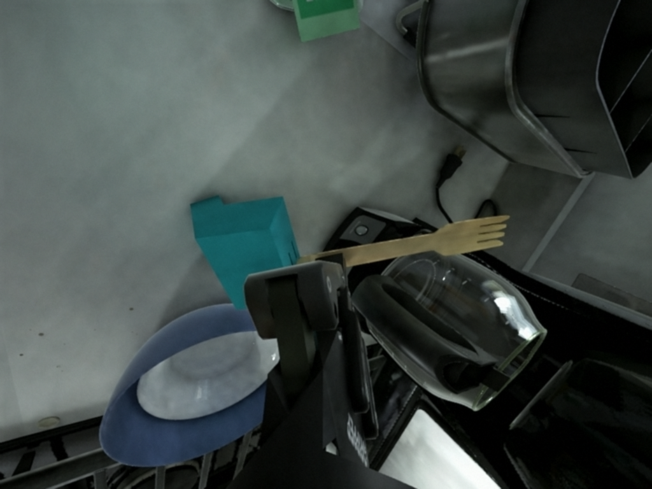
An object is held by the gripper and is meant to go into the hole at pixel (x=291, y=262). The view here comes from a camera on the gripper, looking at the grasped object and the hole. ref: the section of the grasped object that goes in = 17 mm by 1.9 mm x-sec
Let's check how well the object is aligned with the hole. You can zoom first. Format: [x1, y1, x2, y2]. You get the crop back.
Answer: [240, 220, 360, 340]
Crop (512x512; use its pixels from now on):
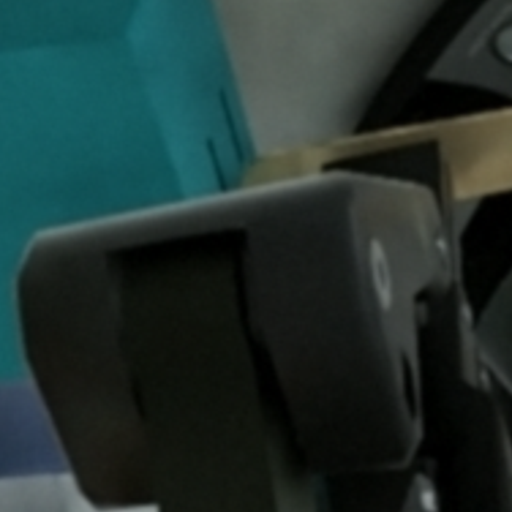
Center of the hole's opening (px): [220, 178]
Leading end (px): [240, 199]
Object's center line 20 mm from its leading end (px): [347, 180]
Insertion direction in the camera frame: [-0.99, 0.12, 0.10]
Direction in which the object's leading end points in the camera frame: [-0.98, 0.18, 0.04]
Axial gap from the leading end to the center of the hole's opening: 1.9 mm
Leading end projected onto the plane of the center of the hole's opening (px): [230, 200]
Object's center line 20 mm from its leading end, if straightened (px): [347, 187]
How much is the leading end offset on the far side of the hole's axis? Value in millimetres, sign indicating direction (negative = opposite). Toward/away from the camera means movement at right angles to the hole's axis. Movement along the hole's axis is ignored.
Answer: 5.4
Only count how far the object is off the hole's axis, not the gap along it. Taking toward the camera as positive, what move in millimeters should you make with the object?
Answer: 5.4 mm
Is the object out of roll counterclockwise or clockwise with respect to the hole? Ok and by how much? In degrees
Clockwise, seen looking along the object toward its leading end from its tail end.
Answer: Clockwise, 5.0°
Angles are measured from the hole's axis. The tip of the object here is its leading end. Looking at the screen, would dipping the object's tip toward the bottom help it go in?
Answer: No
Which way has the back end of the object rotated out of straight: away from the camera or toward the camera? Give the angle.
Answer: Away from the camera, 3.1°
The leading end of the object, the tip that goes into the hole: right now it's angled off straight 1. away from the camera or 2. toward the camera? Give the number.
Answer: 2
